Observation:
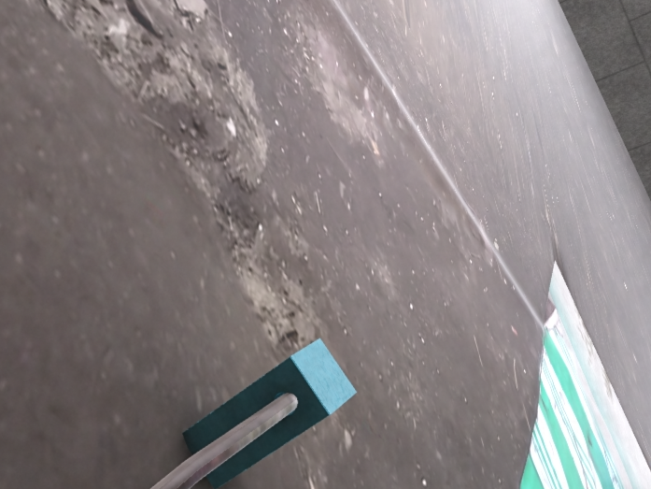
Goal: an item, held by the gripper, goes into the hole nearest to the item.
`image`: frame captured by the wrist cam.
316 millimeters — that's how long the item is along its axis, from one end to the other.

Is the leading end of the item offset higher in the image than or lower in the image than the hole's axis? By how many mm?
higher, 4 mm

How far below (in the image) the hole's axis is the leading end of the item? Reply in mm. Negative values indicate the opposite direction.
-4

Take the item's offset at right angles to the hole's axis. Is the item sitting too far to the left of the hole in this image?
No

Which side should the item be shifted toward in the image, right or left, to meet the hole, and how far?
Left, 6 mm

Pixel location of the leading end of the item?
[291, 400]

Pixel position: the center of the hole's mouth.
[284, 403]

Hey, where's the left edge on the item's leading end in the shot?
[283, 399]

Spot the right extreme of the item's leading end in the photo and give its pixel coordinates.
[299, 401]

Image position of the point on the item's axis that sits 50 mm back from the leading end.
[234, 443]

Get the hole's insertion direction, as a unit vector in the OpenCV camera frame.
[0.41, -0.12, 0.90]

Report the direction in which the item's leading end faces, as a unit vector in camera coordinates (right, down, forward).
[0.41, -0.13, 0.90]

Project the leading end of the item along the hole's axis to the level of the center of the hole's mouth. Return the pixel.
[298, 395]
